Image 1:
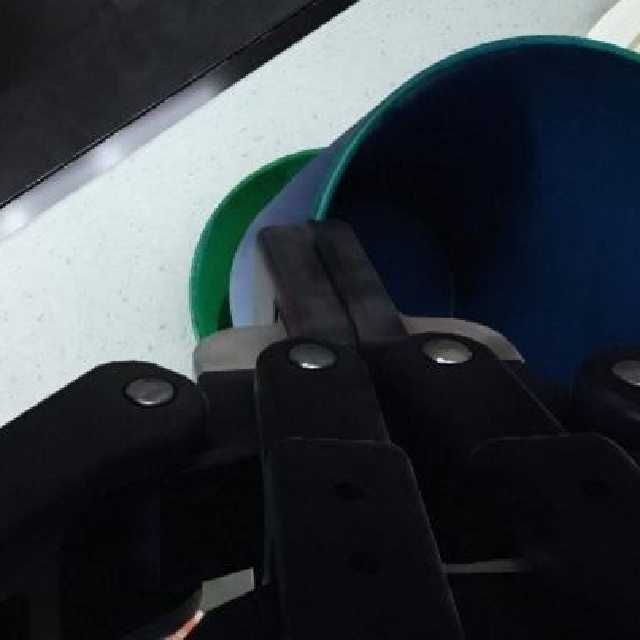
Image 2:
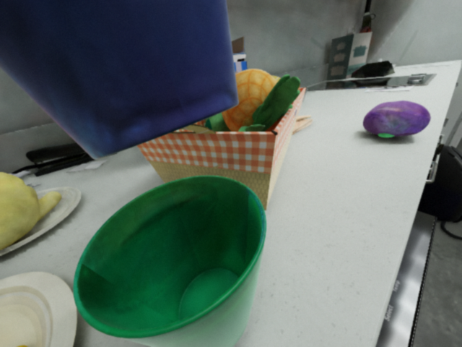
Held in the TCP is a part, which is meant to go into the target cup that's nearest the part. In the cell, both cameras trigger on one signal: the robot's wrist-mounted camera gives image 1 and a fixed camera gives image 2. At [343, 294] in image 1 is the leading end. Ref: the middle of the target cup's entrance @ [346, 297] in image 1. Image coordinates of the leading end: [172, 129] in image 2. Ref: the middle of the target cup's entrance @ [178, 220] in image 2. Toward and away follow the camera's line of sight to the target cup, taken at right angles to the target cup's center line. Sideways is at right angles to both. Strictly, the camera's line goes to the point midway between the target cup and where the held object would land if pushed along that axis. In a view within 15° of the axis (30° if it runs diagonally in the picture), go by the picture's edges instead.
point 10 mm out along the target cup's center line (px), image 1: [355, 291]
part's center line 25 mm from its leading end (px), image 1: [393, 296]
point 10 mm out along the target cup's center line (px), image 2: [171, 204]
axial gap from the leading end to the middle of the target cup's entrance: 39.3 mm
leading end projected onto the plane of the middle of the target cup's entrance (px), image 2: [198, 209]
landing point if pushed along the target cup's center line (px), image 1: [310, 317]
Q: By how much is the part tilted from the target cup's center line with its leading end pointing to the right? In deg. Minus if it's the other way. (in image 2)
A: 7
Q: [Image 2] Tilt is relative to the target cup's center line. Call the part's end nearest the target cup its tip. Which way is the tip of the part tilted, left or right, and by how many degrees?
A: Right, 7 degrees
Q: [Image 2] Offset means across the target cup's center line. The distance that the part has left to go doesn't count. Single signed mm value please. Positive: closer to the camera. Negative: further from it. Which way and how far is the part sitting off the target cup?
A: -1.9
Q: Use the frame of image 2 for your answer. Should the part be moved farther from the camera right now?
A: No
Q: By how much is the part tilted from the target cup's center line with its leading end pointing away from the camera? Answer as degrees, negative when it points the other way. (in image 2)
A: -12
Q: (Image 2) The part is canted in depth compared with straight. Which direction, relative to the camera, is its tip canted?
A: Toward the camera
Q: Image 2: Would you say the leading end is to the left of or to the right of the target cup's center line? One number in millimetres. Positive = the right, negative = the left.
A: 10.4
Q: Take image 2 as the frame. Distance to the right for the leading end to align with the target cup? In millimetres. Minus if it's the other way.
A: -10.4
